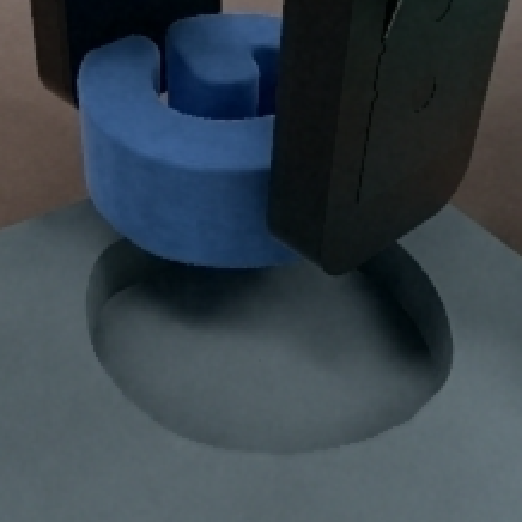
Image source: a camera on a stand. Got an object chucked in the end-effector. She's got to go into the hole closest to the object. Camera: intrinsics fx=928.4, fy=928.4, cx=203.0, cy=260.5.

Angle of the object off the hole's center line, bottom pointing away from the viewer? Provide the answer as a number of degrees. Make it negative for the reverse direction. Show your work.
If it were straight, the object would be seen about 54° from end-on
It's seen about 55° from end-on
Its top leans 55 - 54 = 1° away from the viewer, so its bottom points toward the viewer
Answer: -1

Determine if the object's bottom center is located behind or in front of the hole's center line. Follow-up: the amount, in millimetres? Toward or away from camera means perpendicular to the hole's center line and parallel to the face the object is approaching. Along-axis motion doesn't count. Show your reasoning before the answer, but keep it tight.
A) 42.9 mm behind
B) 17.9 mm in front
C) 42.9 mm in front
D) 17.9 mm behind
Bottom at (227, 178), hole at (263, 310)
Gap along the axis ≈ 2.4 mm
Pushed straight in, it lands at (226, 196)
Its miss has a component of 111.9 px away from the viewer
Scale that way ≈ 6.25 px/mm
Offset = 111.9 / 6.25 = 17.9 mm
Answer: D
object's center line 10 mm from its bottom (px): (229, 99)
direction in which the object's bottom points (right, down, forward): [-0.01, 0.76, 0.65]
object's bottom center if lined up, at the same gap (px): (264, 292)
